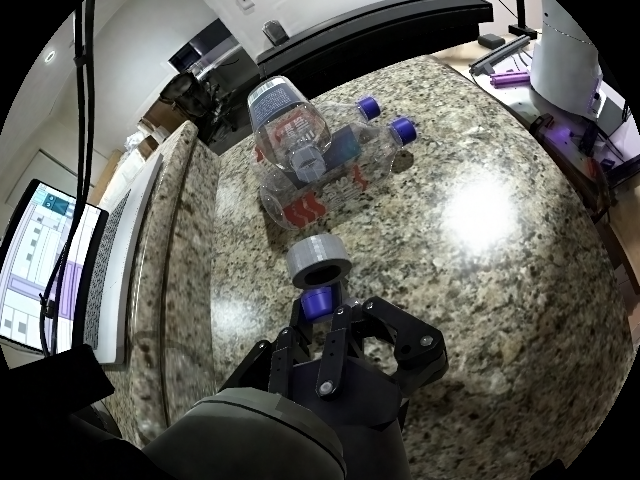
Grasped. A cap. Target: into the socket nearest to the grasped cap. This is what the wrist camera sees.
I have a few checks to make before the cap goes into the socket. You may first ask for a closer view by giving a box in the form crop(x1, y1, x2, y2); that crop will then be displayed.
crop(250, 240, 360, 350)
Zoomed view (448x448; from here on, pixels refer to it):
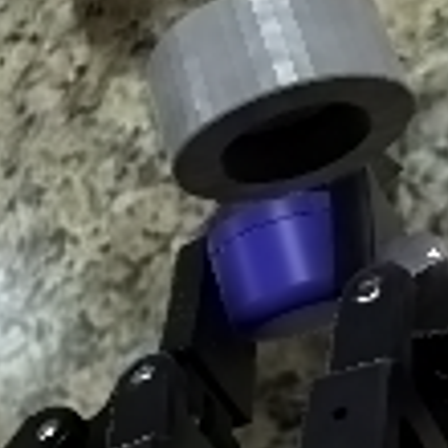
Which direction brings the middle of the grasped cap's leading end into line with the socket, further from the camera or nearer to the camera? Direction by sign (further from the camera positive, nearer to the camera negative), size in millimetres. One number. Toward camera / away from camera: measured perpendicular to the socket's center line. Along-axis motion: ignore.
-6.2
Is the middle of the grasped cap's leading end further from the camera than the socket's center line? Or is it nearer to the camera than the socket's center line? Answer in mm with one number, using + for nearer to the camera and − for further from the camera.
-6.2
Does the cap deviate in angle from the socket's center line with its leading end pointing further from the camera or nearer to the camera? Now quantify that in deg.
Nearer, 0.2°
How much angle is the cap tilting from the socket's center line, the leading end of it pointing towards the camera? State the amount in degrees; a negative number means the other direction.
0.2
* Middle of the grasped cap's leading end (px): (277, 224)
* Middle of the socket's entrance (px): (296, 145)
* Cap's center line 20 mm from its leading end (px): (307, 317)
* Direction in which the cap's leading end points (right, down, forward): [-0.29, -0.79, 0.53]
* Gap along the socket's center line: 12.5 mm
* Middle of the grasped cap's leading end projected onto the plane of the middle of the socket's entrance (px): (260, 170)
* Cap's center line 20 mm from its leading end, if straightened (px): (307, 317)
